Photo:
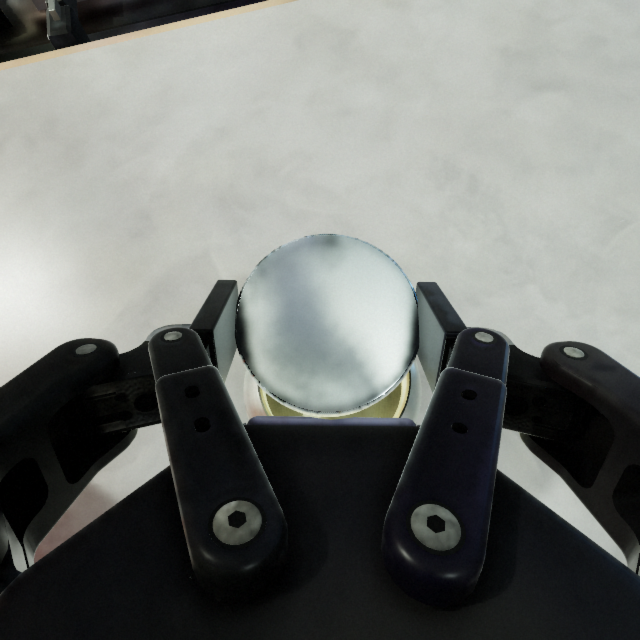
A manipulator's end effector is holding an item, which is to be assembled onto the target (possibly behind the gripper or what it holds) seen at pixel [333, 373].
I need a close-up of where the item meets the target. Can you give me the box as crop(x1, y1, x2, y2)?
crop(130, 130, 510, 510)
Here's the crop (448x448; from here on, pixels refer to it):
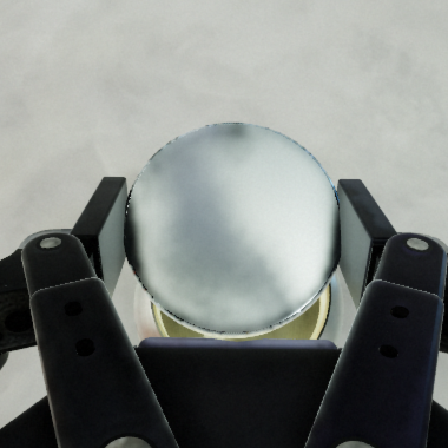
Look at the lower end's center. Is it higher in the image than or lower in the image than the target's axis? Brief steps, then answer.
Lower end at [232, 232], target at [240, 287]
Gap along the axis ≈ 11.3 mm
Pushed straight on, it lands at [232, 243]
Its miss has a component of 44.2 px up in the image
Scale that way ≈ 2.96 px/mm
Offset = 44.2 / 2.96 = 14.9 mm
Answer: Higher
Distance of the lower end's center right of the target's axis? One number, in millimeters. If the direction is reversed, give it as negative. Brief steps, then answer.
Lower end at [232, 232], target at [240, 287]
Gap along the axis ≈ 11.3 mm
Pushed straight on, it lands at [232, 243]
Its miss has a component of 7.8 px left
Scale that way ≈ 3.04 px/mm
Offset = 7.8 / 3.04 = 2.6 mm
Answer: -2.6
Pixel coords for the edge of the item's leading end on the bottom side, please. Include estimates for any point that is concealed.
[233, 338]
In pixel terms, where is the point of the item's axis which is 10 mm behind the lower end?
[233, 224]
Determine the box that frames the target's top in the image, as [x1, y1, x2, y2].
[149, 202, 331, 383]
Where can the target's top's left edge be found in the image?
[148, 287]
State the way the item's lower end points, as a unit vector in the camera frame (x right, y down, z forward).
[0.00, 0.25, 0.97]
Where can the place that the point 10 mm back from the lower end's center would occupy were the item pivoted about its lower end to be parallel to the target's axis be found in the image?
[233, 222]
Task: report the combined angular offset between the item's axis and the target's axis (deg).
4
